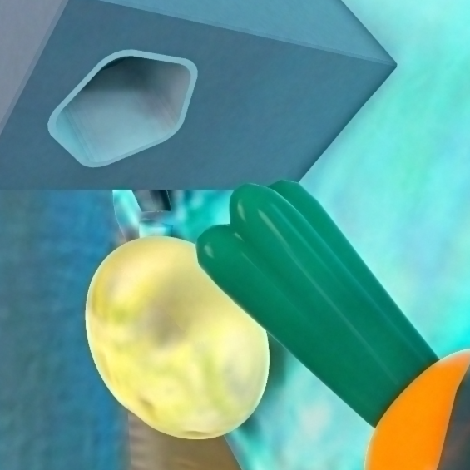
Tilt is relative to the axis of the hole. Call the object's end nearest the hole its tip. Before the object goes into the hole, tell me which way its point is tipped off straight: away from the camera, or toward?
Away
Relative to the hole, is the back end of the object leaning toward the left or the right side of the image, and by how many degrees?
Toward the right side, 12 degrees
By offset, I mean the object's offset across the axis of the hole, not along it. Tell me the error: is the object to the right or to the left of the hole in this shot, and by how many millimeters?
To the right, 5.6 millimeters
